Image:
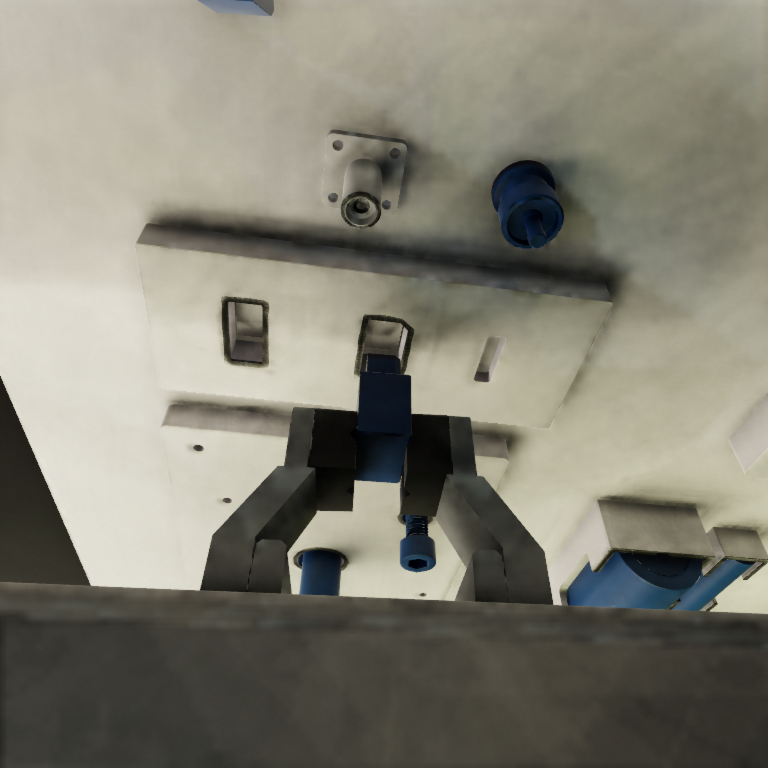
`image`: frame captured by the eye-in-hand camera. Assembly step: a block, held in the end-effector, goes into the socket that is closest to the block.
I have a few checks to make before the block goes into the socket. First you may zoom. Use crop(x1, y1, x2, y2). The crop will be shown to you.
crop(240, 310, 490, 560)
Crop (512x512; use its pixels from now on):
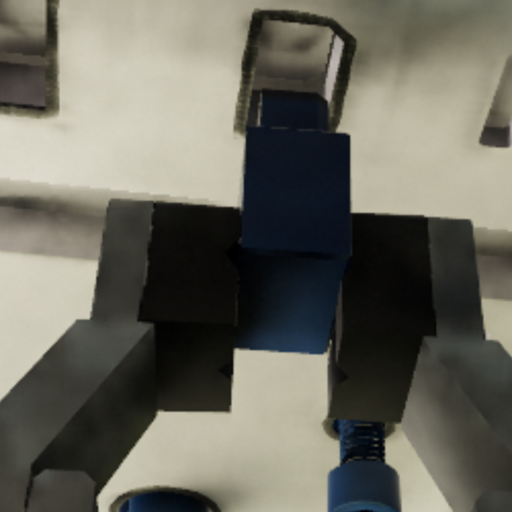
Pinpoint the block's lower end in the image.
x=289, y=134
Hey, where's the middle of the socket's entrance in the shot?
x=294, y=82
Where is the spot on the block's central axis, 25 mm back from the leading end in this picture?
x=284, y=309
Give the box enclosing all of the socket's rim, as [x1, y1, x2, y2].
[245, 19, 343, 137]
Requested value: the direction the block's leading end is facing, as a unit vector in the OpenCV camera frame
[0.02, -0.78, 0.62]
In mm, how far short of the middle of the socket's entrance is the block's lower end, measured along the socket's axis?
12.3 mm
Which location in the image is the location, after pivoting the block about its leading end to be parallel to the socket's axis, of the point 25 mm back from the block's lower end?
x=286, y=296
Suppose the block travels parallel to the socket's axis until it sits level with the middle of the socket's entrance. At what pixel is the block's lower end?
x=290, y=67
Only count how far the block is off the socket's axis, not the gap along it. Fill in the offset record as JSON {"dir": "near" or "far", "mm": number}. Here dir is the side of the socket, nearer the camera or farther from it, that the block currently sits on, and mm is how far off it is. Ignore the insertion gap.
{"dir": "near", "mm": 2.6}
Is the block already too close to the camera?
Yes
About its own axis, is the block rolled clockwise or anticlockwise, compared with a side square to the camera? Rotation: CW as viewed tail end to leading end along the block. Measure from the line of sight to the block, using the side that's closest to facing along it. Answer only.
Clockwise
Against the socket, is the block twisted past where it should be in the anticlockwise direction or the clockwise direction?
anticlockwise
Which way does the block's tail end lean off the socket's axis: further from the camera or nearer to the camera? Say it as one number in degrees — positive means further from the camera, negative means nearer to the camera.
6
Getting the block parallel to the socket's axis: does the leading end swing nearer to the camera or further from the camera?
Further
